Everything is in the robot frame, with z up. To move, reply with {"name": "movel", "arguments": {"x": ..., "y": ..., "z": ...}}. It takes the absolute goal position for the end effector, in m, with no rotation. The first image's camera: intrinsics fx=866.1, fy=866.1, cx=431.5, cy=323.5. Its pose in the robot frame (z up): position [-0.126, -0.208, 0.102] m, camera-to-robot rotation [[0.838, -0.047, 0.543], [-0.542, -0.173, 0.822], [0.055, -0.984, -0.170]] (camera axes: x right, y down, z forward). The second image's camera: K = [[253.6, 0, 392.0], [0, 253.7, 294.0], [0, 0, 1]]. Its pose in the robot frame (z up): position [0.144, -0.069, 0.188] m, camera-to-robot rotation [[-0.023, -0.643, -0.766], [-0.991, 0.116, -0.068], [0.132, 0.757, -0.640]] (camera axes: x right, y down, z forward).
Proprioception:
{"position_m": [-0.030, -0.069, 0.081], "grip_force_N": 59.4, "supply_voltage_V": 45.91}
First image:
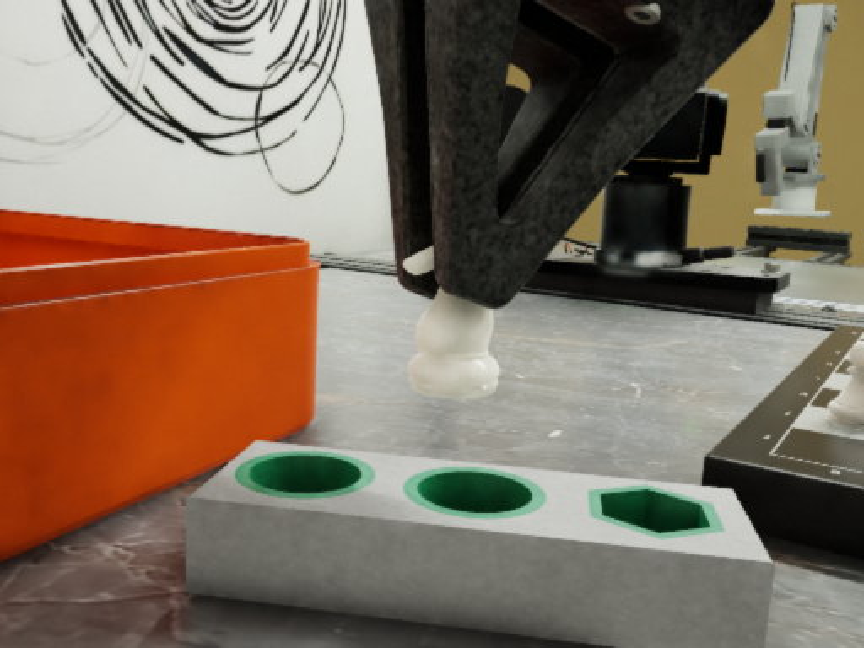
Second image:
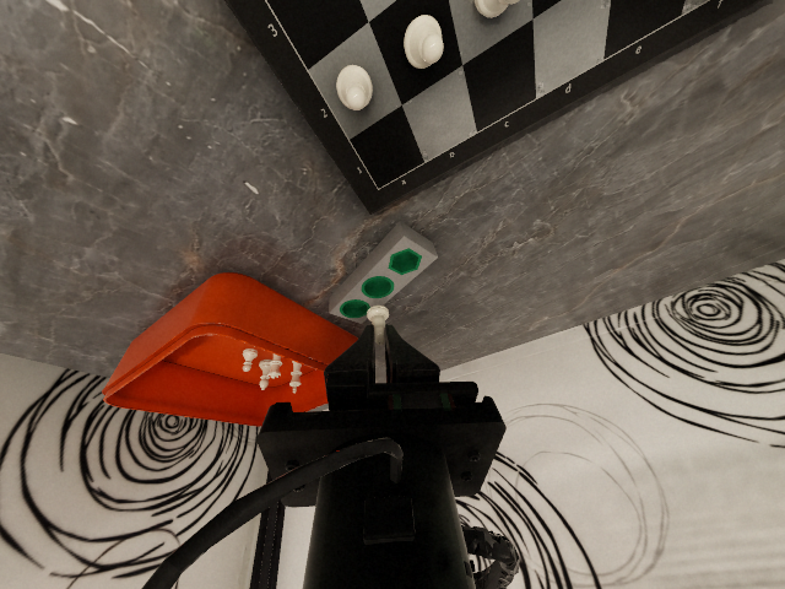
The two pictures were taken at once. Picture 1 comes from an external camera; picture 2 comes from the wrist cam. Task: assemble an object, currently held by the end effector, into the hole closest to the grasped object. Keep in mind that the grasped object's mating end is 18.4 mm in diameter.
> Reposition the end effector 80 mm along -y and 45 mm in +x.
{"name": "movel", "arguments": {"x": 0.015, "y": -0.149, "z": 0.081}}
